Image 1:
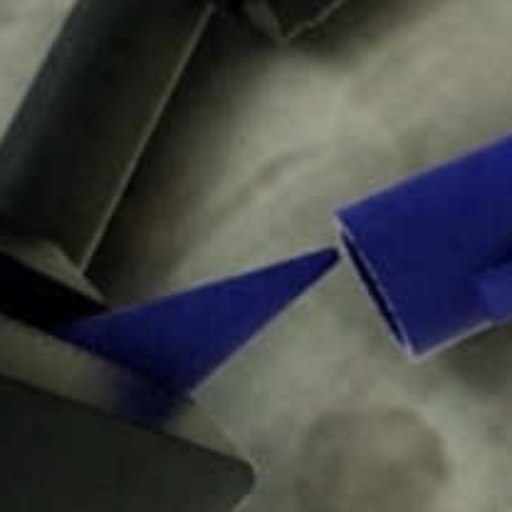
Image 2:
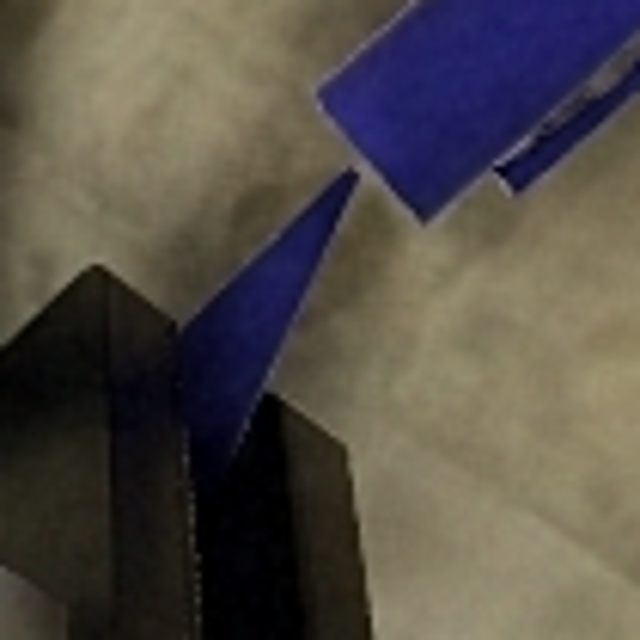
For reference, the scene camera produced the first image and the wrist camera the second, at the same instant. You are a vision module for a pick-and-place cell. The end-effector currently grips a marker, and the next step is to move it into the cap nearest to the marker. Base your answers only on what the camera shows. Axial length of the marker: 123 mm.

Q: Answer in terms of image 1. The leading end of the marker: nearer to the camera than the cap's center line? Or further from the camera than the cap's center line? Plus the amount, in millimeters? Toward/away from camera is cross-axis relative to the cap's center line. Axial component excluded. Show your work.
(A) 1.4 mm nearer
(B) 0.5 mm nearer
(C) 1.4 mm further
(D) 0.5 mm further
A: Image 1: leading end at [337, 252], cap at [373, 290]
Image 2: leading end at [354, 170], cap at [367, 160]
Let g be the gap along the axis, d the offset away from image 1's camera, and s the offset downward in image 1
s ≈ -3.3 mm
In image 1 it looks 1.0 mm out along the axis: 1.0 g + 0.09 d = 1.0
In image 2 it looks -0.1 mm across the axis (down is positive): -0.91 d + 0.42 s = -0.1
Solving: g = 1.1 mm, d = -1.4 mm
Final answer: A

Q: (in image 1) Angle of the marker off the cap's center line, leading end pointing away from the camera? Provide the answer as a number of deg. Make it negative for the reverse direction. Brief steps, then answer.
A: If it were straight, the marker would be seen about 85° from end-on
It's seen about 73° from end-on
Its back end leans 85 - 73 = 12° nearer to the camera, so its leading end points further from the camera
Final answer: 12

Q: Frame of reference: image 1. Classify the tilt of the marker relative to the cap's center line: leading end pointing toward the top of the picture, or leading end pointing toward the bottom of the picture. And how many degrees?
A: 4° up
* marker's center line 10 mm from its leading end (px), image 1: [214, 321]
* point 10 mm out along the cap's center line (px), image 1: [249, 348]
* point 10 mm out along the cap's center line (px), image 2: [256, 259]
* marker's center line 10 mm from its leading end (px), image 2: [265, 296]
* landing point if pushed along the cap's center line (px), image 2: [366, 159]
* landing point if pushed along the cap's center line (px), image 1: [351, 246]
